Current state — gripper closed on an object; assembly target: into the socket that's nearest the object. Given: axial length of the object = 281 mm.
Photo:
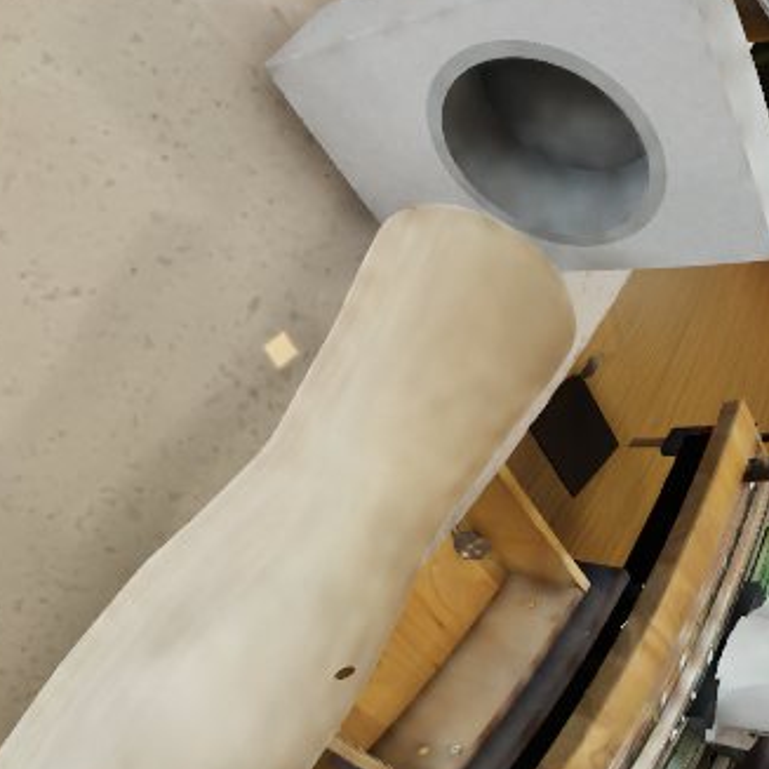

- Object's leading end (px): (485, 275)
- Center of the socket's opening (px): (542, 156)
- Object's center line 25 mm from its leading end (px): (424, 378)
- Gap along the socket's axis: 19.5 mm
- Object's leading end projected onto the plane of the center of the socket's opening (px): (519, 204)
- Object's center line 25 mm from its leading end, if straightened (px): (431, 382)
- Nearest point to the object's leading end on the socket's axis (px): (507, 231)
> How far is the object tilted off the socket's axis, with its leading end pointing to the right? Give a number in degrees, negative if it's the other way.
3
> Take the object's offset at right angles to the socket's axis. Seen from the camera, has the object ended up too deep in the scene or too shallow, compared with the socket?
Too deep
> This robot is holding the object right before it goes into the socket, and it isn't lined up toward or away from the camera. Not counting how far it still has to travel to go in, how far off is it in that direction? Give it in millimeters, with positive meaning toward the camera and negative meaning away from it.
-16.9 mm
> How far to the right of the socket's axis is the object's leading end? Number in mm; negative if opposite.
-0.1
